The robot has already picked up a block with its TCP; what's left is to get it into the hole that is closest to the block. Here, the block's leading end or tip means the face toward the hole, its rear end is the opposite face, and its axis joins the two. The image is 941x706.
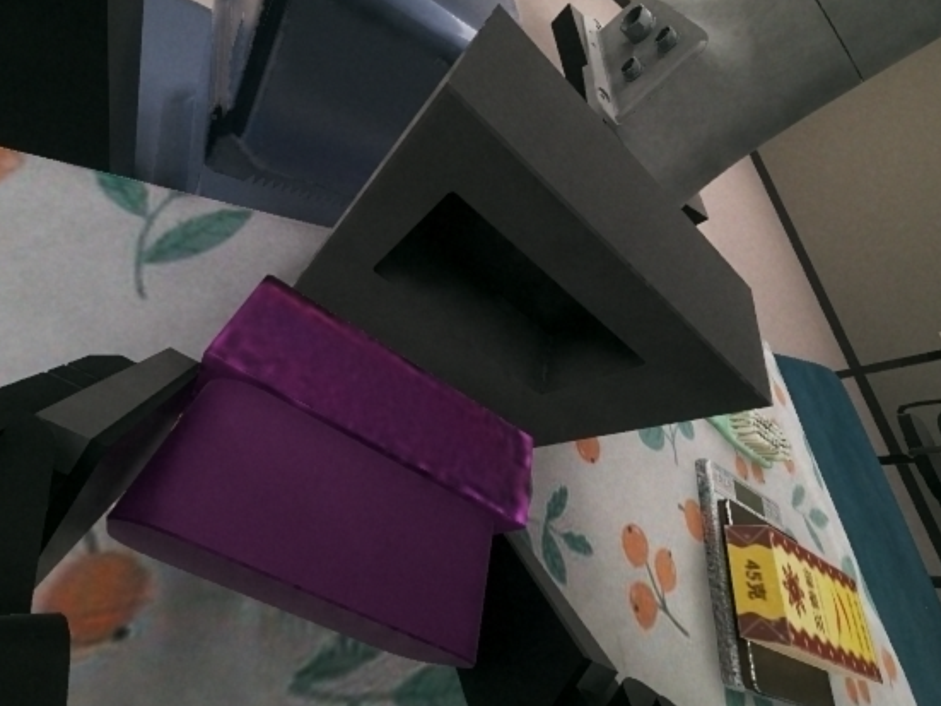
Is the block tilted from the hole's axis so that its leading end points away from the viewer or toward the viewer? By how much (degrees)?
away, 7°
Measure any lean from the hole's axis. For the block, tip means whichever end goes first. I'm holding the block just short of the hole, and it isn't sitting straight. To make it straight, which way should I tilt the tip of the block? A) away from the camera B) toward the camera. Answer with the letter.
B
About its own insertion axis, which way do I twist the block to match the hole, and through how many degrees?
Clockwise, through 4 degrees.
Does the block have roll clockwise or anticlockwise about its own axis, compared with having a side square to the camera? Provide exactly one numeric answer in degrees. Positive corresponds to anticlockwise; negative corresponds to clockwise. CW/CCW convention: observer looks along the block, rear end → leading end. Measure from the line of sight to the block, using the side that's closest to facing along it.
-17
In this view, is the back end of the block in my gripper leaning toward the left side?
No
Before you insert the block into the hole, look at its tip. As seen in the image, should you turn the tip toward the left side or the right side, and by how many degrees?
The right side, 3 degrees
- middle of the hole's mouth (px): [505, 315]
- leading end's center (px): [377, 394]
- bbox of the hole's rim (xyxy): [371, 189, 647, 395]
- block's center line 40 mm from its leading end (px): [298, 594]
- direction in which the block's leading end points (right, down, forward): [0.25, -0.71, 0.66]
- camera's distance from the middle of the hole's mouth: 11.3 cm
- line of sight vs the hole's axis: 49°
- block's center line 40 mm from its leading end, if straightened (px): [290, 593]
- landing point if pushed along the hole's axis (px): [424, 287]
